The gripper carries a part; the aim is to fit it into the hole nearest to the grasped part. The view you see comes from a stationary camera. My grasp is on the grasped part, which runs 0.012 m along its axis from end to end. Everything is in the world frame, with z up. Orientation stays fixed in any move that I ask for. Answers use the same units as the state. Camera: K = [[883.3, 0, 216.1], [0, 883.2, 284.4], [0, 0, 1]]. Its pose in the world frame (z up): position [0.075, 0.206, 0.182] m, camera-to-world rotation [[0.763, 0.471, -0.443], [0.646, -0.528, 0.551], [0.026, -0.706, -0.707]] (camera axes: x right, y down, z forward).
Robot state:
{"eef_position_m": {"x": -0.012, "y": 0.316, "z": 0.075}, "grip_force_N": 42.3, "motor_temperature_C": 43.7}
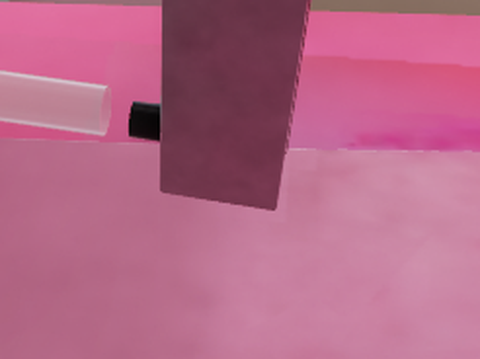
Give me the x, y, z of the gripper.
{"x": -0.012, "y": 0.316, "z": 0.075}
